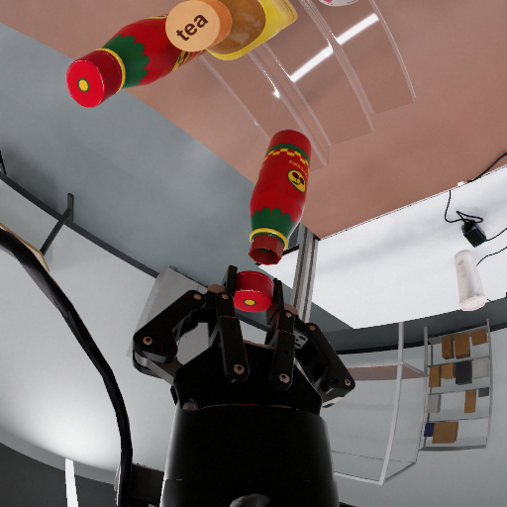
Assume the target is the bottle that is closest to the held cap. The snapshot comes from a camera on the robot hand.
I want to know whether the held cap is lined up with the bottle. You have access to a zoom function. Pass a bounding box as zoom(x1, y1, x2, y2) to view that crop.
zoom(190, 220, 290, 320)
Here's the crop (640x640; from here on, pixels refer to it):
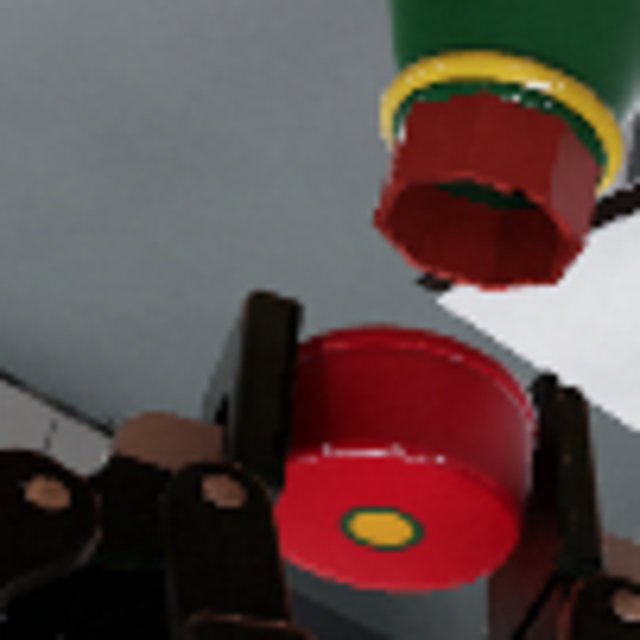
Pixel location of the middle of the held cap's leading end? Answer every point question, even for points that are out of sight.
(398, 405)
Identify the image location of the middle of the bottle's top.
(477, 235)
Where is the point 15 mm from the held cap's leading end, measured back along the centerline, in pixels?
(385, 502)
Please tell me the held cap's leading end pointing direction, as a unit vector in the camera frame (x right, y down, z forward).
[0.11, -0.74, 0.66]
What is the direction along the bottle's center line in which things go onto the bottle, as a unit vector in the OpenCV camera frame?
[0.23, -0.82, 0.52]
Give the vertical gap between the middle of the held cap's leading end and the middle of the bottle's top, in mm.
27.9 mm
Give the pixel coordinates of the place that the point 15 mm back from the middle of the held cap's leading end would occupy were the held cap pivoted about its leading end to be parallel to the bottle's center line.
(371, 508)
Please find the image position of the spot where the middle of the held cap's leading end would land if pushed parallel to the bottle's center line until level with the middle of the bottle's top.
(444, 229)
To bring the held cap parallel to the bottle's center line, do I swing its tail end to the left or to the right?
Left
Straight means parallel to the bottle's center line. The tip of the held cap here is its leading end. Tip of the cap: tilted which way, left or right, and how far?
6° to the left
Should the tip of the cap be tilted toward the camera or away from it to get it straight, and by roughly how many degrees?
Toward the camera, 10°
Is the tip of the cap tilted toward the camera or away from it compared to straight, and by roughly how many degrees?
Away from the camera, 10°
